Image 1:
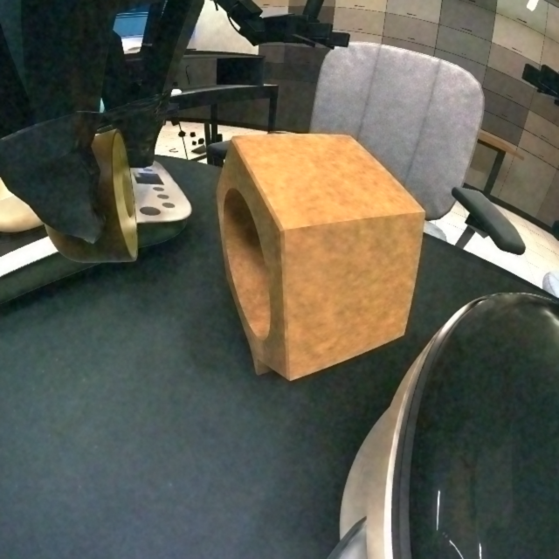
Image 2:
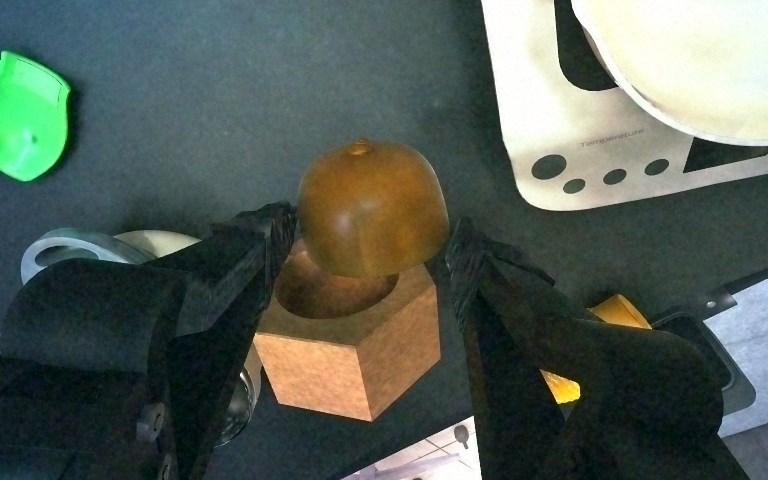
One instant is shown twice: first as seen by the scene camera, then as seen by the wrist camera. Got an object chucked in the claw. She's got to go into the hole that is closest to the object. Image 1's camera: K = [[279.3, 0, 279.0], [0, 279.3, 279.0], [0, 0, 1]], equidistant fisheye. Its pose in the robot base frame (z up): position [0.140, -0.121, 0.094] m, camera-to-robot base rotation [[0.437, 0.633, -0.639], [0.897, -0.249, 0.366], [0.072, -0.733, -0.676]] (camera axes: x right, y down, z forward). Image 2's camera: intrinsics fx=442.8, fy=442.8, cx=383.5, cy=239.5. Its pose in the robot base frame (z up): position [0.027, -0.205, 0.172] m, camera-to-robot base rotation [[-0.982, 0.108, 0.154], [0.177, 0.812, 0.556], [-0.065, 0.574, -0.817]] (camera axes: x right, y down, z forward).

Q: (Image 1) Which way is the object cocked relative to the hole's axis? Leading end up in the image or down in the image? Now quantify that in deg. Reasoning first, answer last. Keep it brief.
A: Leading end at [129, 193]
10 mm back along its center line: [101, 199]
If it were straight, that would be at [101, 200]
The difference has a component of 0.3 px up in the image
At about 2.95 px/mm, that's 0.3 / 2.95 = 0.1 mm
Its rear end leans asin(0.1 / 10) = 1° that way, so its leading end points down in the image
So: 1 degree down
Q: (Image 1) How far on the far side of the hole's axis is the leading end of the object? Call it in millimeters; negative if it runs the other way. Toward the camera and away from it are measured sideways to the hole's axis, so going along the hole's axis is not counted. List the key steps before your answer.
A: Image 1: leading end at [129, 193], hole at [242, 263]
Image 2: leading end at [376, 234], hole at [336, 275]
Let g be the gap along the axis, d the offset away from image 1's camera, and s the offset downward in image 1
s ≈ -29.6 mm
In image 1 it looks 32.5 mm out along the axis: 0.98 g + 0.21 d + 0.04 s = 32.5
In image 2 it looks 15.0 mm across the axis (right is positive): 0.97 d - 0.25 s = 15.0
Solving: g = 32.7 mm, d = 7.8 mm
So: 7.8
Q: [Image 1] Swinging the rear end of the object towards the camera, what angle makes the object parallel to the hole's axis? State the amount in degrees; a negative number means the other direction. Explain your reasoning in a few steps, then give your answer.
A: Leading end at [129, 193]
10 mm back along its center line: [101, 199]
If it were straight, that would be at [101, 200]
The difference has a component of 0.1 px towards the camera
At about 0.79 px/mm, that's 0.1 / 0.79 = 0.1 mm
Its rear end leans asin(0.1 / 10) = 1° that way, so its leading end points away from the camera
So: -1
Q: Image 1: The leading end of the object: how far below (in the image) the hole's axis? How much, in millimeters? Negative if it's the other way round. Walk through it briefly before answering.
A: Leading end at [129, 193], hole at [242, 263]
Gap along the axis ≈ 32.7 mm
Pushed straight in, it lands at [224, 177]
Its miss has a component of 88.7 px up in the image
Scale that way ≈ 3.0 px/mm
Offset = 88.7 / 3.0 = 29.6 mm
So: -29.6
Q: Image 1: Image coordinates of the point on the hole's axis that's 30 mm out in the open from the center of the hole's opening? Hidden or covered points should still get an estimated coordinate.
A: [150, 283]
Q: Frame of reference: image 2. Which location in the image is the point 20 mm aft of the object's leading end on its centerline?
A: [367, 178]
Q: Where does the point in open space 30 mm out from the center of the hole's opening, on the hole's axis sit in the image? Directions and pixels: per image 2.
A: [322, 211]
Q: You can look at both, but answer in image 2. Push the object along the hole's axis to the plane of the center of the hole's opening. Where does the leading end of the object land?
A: [388, 309]
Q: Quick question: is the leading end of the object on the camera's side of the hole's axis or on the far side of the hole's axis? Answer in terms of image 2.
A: Camera's side
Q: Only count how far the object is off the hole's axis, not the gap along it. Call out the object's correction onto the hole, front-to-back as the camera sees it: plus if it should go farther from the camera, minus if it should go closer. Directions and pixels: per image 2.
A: +25.8 mm
